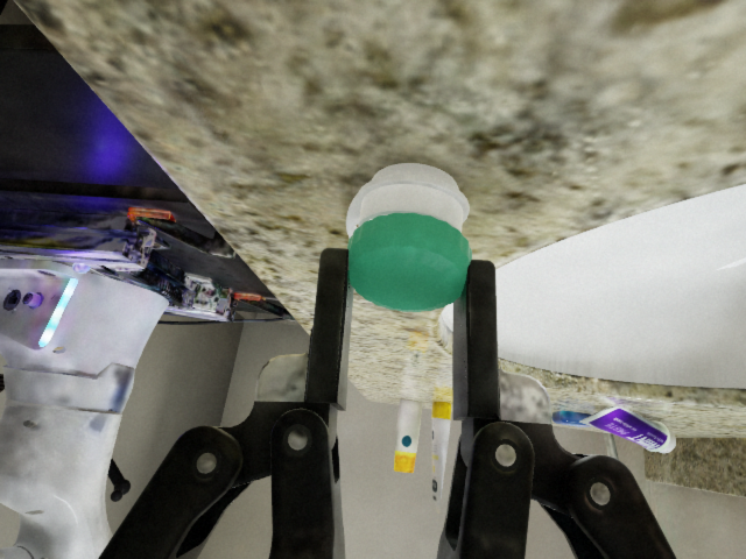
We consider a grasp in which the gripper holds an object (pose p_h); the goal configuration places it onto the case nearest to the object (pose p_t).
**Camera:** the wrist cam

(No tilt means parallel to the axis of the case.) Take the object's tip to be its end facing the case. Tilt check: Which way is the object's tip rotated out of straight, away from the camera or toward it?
The tip is rotated 15.4° away from the camera.

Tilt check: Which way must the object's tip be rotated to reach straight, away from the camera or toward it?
The tip must be rotated 15.4° toward the camera.

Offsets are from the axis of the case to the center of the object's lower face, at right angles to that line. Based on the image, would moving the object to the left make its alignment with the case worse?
No

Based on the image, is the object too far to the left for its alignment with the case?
No

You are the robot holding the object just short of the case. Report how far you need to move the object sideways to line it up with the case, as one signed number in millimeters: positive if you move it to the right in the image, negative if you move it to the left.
-1 mm
